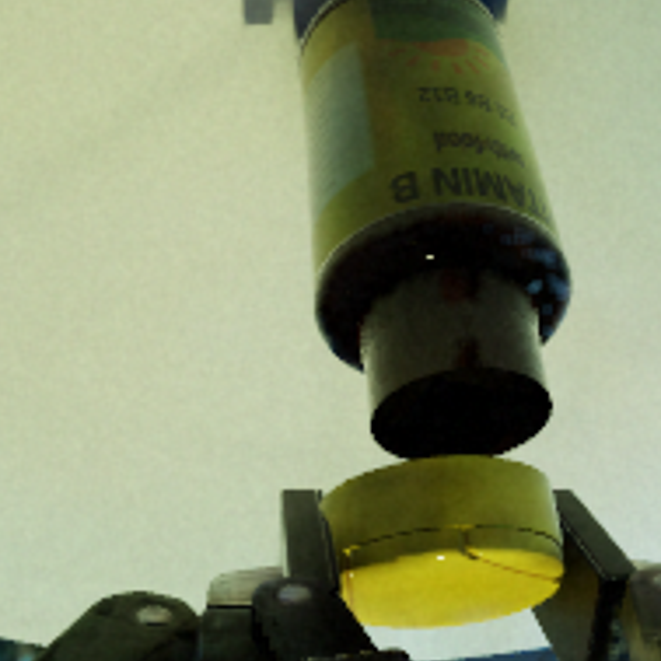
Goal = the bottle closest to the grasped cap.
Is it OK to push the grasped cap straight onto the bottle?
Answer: No. Tilt the grasped cap's back end 5.2 degrees toward the viewer, pivoting on its leading end. Move the grasped cap 0.006 m to the right and 0.002 m toward the viewer. Then guide it straight on.
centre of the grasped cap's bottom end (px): (435, 504)
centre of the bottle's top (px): (461, 420)
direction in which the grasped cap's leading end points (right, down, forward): [-0.01, -0.86, 0.51]
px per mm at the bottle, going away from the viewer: 2.9
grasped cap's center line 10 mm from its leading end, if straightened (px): (441, 558)
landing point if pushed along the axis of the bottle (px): (427, 429)
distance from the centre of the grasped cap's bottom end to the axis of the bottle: 0.006 m
